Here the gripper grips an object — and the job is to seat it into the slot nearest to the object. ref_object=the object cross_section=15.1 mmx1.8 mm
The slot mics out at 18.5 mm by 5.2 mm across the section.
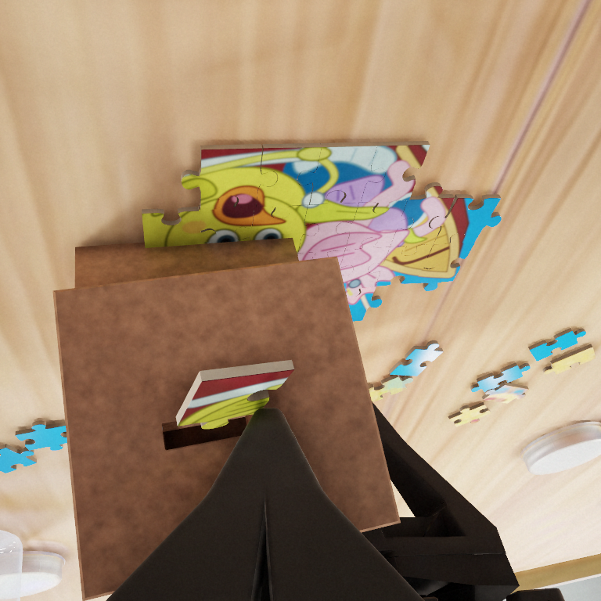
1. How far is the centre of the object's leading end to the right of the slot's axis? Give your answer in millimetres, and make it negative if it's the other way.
0
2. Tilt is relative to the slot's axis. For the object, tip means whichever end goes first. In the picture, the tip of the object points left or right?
left
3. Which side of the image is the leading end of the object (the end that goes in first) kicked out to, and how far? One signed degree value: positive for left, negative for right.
8.7°
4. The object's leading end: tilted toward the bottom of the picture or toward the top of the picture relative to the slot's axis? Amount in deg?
down, 12.2 degrees
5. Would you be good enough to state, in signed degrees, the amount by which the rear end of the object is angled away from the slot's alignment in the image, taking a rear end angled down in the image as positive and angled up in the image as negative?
-12.2°
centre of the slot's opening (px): (210, 428)
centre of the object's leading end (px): (211, 424)
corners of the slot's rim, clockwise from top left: (161, 423), (253, 406), (258, 432), (165, 450)
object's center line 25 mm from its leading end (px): (248, 370)
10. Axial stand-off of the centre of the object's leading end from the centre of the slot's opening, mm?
Can't tell exactly from nearly end-on: probably 0 to 11 mm. A look from the side would help.
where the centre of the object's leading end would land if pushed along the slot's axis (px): (209, 428)
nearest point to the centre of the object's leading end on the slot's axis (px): (213, 423)
